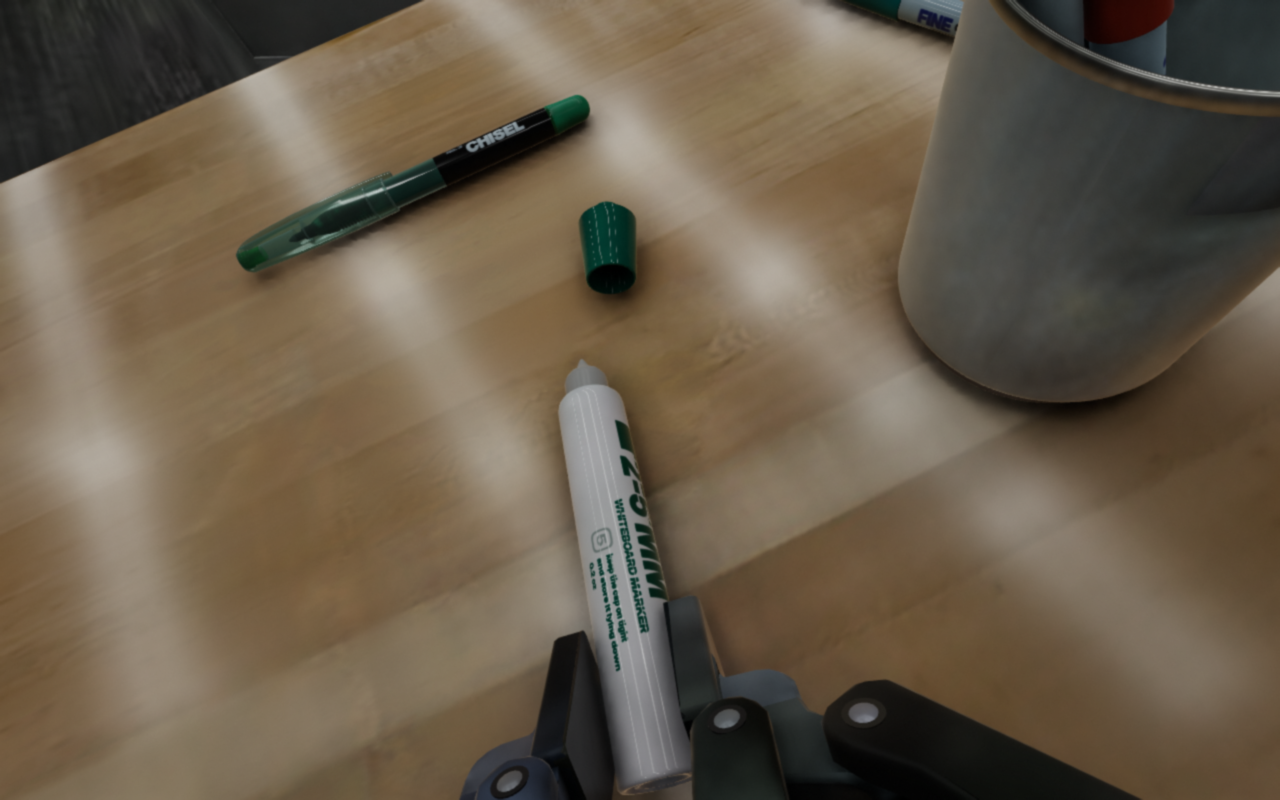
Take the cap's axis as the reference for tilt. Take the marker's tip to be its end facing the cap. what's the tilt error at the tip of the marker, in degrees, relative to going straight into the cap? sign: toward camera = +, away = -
-9°
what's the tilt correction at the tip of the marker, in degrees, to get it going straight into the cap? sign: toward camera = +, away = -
+9°
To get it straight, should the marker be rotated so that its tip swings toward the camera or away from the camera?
Toward the camera
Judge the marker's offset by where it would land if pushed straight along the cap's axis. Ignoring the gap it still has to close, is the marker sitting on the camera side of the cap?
No
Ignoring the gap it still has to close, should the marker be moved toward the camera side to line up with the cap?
Yes
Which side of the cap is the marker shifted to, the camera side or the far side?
The far side, 2 mm.
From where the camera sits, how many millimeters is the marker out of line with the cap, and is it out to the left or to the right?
10 mm, to the left
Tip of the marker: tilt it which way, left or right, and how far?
7° to the right
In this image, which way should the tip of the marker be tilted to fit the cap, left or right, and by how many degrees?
Right, 7 degrees
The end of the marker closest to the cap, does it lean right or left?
It leans left.
